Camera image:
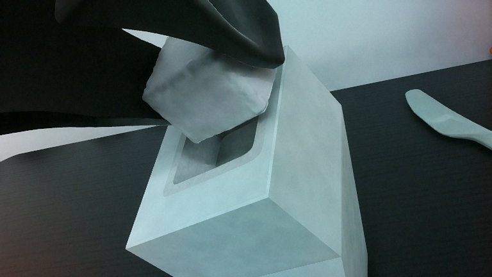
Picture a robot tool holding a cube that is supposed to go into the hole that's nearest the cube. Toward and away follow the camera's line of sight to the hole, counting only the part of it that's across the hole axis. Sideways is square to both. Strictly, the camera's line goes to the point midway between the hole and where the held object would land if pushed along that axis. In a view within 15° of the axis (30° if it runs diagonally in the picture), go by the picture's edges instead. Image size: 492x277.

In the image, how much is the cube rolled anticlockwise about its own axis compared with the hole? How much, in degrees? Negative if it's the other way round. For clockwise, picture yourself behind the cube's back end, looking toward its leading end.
-3
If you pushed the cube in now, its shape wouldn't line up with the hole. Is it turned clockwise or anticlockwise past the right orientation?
It's turned clockwise past it.
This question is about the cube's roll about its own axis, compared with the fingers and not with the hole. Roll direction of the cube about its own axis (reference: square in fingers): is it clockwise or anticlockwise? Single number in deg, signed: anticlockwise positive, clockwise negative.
-1
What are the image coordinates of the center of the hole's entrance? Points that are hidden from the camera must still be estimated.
[219, 129]
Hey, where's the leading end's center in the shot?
[241, 96]
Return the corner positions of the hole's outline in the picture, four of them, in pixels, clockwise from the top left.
[193, 112], [266, 72], [252, 151], [170, 187]
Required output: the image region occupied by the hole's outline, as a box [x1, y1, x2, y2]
[170, 72, 266, 187]
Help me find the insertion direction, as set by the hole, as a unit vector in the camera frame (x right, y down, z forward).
[0.65, 0.57, 0.51]
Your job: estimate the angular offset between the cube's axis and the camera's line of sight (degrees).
64°
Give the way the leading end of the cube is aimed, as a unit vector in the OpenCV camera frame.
[0.65, 0.57, 0.49]
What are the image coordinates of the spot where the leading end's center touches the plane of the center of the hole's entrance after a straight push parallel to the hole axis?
[245, 100]
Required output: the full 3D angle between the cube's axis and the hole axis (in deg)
1°
